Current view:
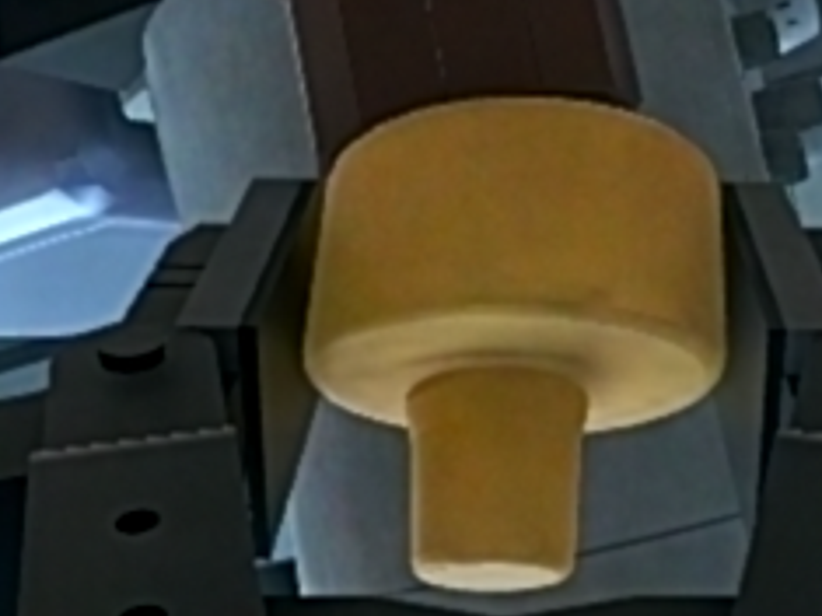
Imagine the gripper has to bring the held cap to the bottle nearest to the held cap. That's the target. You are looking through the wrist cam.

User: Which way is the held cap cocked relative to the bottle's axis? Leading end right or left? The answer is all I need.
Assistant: right

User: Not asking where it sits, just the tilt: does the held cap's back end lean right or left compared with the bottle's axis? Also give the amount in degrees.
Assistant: left, 11°

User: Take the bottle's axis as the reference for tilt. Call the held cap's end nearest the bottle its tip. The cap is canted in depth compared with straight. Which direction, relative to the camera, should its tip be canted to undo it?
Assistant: Toward the camera

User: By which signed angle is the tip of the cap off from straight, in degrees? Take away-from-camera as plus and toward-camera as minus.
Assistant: +14°
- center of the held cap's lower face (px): [524, 183]
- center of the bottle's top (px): [479, 138]
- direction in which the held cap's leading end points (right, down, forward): [-0.01, -0.89, 0.45]
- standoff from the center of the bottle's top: 6 mm
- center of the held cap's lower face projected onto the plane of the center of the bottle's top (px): [512, 126]
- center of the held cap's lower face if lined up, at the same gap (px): [490, 194]
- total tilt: 18°
